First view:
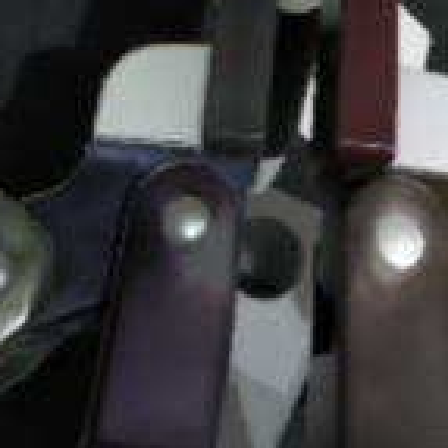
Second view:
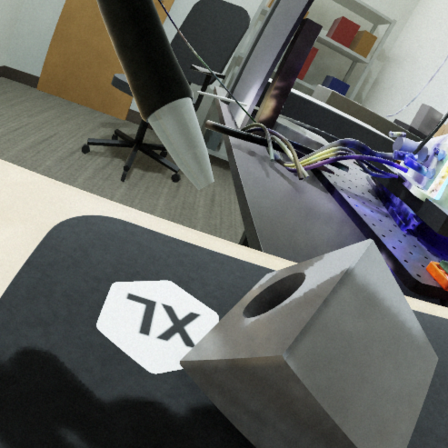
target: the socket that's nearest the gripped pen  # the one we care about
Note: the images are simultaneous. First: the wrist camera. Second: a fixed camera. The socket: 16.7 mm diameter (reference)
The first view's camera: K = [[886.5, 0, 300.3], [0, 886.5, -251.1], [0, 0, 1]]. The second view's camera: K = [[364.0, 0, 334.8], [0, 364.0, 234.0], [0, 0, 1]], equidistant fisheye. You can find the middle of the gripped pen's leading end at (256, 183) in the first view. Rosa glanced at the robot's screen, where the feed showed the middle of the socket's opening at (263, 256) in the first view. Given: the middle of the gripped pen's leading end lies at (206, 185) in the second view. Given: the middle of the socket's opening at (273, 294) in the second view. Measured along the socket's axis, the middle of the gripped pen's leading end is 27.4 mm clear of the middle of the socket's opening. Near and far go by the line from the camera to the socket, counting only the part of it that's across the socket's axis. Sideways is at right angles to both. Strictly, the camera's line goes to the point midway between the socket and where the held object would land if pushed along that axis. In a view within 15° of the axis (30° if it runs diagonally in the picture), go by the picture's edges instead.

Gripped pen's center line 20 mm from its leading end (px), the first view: (268, 121)
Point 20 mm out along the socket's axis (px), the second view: (223, 218)
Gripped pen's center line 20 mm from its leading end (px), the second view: (164, 97)
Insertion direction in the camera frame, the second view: [0.50, 0.84, 0.23]
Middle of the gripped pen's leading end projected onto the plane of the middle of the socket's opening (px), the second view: (279, 299)
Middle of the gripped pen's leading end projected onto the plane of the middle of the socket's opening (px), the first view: (240, 268)
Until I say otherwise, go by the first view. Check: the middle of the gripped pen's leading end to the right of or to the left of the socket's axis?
Left
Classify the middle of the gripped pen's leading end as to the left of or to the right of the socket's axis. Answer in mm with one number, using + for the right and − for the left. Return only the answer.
-4.0
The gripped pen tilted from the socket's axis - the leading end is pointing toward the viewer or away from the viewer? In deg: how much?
5 degrees away
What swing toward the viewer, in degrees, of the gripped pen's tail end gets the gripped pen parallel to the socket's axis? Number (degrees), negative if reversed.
-5
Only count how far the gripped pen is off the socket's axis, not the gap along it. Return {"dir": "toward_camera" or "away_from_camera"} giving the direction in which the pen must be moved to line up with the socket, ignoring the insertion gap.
{"dir": "away_from_camera"}
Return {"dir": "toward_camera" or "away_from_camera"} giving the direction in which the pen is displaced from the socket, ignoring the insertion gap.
{"dir": "toward_camera"}
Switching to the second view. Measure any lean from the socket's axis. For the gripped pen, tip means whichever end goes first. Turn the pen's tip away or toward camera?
toward
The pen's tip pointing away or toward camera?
away
